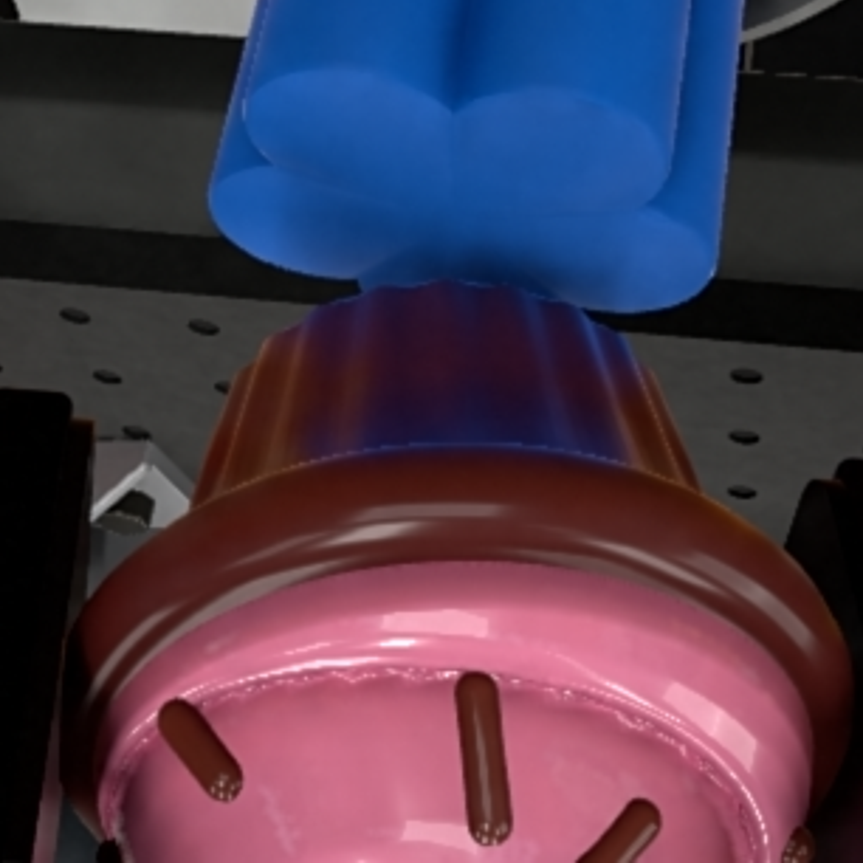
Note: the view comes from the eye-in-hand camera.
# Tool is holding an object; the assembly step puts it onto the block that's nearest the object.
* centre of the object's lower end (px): (442, 428)
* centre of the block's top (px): (457, 221)
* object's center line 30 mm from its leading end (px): (454, 787)
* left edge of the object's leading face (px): (217, 415)
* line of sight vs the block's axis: 60°
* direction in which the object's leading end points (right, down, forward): [-0.03, -0.68, 0.74]
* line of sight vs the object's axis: 49°
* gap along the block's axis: 11.0 mm
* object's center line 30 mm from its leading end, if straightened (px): (373, 833)
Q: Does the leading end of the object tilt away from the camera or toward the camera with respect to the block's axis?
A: away
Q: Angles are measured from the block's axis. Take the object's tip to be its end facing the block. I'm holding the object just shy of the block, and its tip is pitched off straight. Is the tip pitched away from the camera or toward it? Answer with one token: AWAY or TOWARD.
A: AWAY
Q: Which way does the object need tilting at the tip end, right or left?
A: Right
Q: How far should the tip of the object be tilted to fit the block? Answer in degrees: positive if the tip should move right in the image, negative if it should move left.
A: +9°
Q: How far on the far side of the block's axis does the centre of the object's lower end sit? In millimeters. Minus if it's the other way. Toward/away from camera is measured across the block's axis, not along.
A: +11.7
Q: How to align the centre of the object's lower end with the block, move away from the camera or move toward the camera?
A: toward
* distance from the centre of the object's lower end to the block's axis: 11.8 mm
